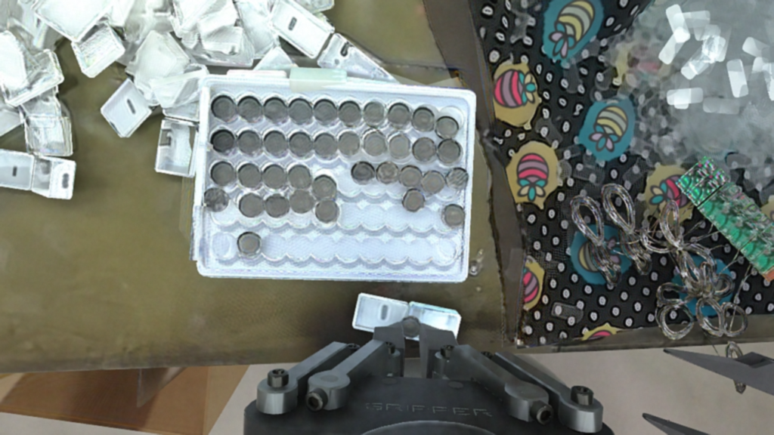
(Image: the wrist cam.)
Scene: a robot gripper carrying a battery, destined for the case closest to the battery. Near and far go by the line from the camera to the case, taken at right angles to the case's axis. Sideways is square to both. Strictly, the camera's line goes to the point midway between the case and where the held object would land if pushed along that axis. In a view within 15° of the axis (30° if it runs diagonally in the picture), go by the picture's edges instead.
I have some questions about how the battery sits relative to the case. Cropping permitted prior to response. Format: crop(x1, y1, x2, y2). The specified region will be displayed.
crop(330, 250, 480, 400)
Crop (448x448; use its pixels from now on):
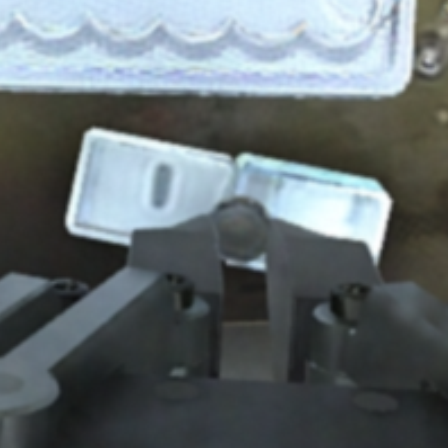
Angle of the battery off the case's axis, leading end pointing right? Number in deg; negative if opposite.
5.1
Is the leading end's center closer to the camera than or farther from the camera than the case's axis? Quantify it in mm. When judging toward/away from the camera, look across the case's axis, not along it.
closer, 7 mm
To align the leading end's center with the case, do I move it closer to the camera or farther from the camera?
farther
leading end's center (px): (238, 225)
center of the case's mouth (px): (306, 228)
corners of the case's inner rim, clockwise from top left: (247, 171), (384, 199), (365, 284), (228, 257)
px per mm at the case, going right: 5.7
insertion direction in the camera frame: [-0.07, -0.05, 1.00]
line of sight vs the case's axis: 19.3°
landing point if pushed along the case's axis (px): (236, 219)
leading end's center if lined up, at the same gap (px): (310, 234)
